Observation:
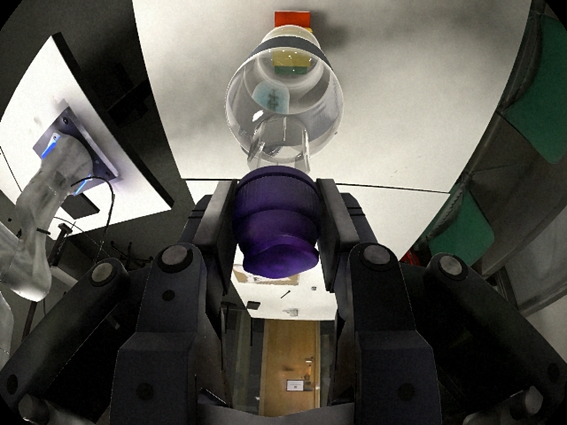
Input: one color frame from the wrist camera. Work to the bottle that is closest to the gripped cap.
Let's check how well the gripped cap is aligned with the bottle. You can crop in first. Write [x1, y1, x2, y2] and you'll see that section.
[190, 110, 390, 310]
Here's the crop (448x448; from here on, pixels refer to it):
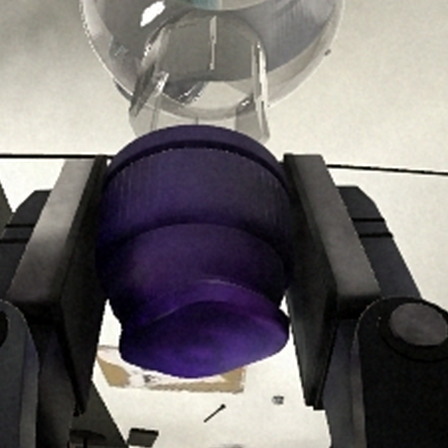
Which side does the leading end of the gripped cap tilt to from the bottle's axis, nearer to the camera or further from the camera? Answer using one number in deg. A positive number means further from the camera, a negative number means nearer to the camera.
1
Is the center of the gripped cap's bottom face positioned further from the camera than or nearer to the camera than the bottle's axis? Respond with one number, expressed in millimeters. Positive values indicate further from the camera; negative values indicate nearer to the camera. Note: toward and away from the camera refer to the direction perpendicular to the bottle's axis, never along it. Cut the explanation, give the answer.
2.6
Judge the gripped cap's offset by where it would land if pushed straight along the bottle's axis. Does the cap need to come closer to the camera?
Yes.
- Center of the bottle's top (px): (199, 127)
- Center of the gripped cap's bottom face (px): (195, 196)
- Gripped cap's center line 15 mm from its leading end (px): (195, 269)
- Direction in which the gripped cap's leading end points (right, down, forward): [-0.03, -0.78, 0.63]
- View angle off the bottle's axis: 40°
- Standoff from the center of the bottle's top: 14.9 mm
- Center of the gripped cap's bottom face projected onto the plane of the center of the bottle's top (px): (200, 138)
